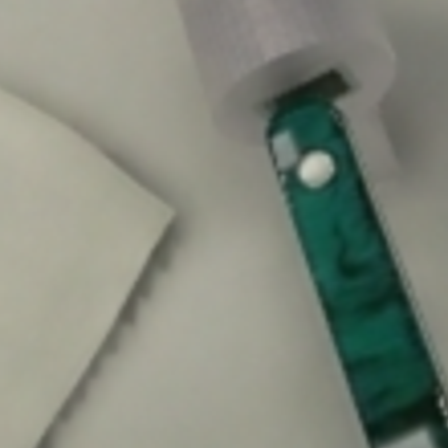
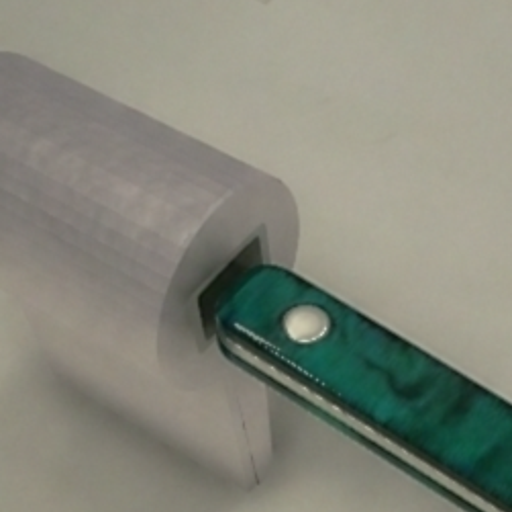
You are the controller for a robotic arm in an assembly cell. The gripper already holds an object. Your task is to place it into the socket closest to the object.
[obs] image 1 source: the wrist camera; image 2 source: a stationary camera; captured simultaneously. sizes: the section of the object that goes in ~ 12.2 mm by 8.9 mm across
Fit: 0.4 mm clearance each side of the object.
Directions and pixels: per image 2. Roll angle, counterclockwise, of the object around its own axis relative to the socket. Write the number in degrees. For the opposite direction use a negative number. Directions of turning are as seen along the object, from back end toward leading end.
0
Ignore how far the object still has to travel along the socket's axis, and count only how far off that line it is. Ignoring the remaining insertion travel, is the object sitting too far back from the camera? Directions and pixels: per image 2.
No.
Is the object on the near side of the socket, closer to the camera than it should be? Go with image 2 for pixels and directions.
Yes
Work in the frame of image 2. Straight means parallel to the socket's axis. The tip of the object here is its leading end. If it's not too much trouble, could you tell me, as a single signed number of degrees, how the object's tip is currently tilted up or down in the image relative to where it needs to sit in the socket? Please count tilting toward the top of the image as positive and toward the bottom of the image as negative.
+4°
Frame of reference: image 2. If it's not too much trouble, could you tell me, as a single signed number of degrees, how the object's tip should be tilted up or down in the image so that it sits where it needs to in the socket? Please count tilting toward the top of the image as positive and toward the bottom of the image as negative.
-4°
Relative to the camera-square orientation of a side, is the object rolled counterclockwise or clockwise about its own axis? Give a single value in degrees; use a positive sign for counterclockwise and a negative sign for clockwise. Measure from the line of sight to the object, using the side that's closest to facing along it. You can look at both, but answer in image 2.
-30
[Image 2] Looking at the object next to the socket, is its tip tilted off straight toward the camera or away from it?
Its tip is tilted off toward the camera.
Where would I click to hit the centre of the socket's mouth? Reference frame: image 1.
(308, 96)
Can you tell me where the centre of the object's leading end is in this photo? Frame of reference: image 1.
(299, 106)
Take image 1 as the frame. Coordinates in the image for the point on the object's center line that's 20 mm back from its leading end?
(342, 223)
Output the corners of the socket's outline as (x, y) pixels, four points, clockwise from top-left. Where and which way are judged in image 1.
(259, 103), (335, 67), (354, 90), (283, 124)
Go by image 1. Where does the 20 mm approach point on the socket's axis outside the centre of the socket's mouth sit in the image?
(350, 209)
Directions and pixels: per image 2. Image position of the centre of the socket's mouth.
(232, 288)
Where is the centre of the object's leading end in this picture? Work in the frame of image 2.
(230, 298)
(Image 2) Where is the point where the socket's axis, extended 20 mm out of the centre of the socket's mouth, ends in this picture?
(359, 356)
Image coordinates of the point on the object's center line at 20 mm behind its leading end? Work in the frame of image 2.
(357, 377)
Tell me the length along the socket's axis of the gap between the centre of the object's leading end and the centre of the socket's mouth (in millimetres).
1.1
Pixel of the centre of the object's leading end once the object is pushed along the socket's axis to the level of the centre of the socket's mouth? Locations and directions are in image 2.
(223, 294)
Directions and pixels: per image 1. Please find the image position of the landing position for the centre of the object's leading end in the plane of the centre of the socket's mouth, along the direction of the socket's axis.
(297, 100)
